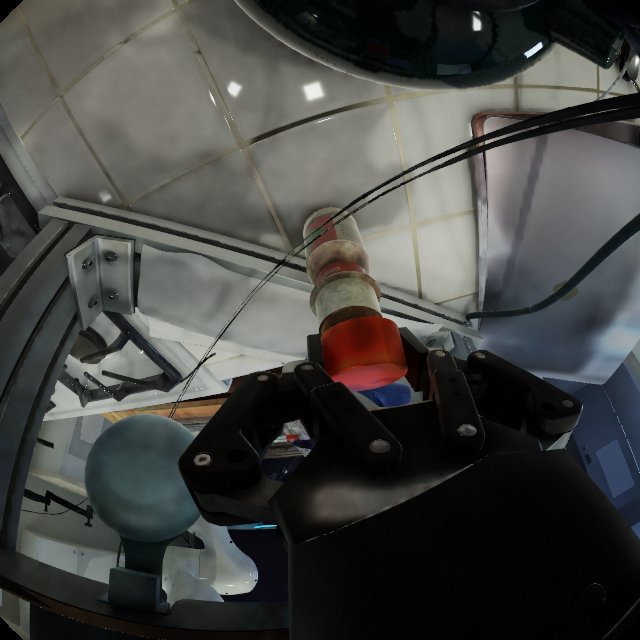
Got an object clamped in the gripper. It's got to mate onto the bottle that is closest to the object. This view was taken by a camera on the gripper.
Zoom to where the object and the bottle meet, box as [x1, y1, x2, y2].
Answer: [290, 250, 430, 390]
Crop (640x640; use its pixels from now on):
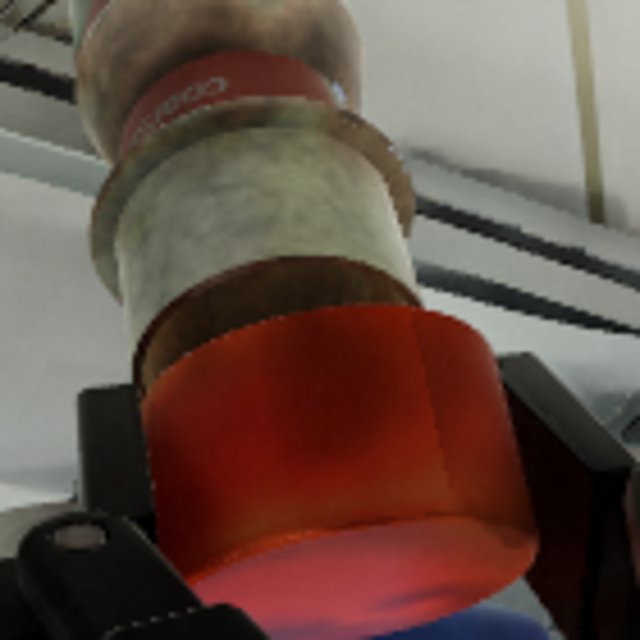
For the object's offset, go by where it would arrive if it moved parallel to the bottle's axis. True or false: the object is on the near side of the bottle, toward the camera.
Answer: True
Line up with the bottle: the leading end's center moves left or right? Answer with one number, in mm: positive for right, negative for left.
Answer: -3.4
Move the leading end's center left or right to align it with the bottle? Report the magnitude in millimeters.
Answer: 3.4 mm left
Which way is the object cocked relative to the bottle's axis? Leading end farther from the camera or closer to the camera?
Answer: closer
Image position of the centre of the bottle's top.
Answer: (282,363)
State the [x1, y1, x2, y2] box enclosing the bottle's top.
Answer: [129, 253, 430, 455]
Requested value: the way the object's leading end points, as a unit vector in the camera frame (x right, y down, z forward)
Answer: [-0.11, -0.86, 0.50]
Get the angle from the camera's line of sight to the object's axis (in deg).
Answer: 65
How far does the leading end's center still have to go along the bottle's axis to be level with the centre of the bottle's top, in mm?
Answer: 8.7 mm
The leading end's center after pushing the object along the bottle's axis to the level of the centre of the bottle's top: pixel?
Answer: (306,341)
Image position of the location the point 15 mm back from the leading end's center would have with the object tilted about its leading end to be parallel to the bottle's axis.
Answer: (341,498)
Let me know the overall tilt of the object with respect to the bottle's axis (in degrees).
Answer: 13
